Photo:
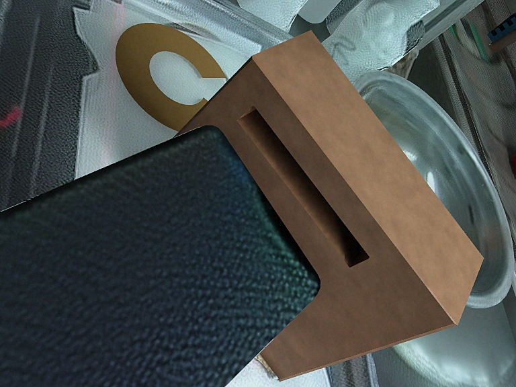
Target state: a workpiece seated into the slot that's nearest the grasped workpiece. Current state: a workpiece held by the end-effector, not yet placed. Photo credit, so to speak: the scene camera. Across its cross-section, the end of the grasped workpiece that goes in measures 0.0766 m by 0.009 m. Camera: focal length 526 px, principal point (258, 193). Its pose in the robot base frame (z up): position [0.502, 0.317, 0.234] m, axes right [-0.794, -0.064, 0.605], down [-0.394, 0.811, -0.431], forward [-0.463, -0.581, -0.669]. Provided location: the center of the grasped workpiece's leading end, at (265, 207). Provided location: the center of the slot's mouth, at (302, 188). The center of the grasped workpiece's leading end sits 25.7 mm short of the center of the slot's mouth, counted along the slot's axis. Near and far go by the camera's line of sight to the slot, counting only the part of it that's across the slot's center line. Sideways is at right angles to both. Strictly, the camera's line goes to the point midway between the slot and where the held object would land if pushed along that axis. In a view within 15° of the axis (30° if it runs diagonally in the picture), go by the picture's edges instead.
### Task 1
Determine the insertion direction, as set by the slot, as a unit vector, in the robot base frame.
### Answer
[-0.59, -0.81, 0.00]
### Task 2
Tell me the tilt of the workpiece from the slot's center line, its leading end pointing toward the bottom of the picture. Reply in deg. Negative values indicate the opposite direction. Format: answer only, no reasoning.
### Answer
6
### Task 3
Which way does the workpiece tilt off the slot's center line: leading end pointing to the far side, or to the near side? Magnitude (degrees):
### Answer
5 degrees to the near side
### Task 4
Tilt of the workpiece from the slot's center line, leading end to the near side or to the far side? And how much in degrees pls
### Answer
5 degrees to the near side
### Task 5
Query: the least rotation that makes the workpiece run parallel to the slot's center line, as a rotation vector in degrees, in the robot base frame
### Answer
[5, -3, 5]
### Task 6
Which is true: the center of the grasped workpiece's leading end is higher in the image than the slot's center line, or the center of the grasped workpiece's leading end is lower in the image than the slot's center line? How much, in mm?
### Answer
4.2 mm higher
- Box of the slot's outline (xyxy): [236, 104, 370, 267]
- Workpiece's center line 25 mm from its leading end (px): (221, 236)
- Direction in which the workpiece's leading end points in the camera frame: [0.63, -0.39, 0.67]
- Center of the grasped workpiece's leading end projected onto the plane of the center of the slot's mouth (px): (296, 179)
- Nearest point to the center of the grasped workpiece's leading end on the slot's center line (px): (271, 216)
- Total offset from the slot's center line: 4.3 mm
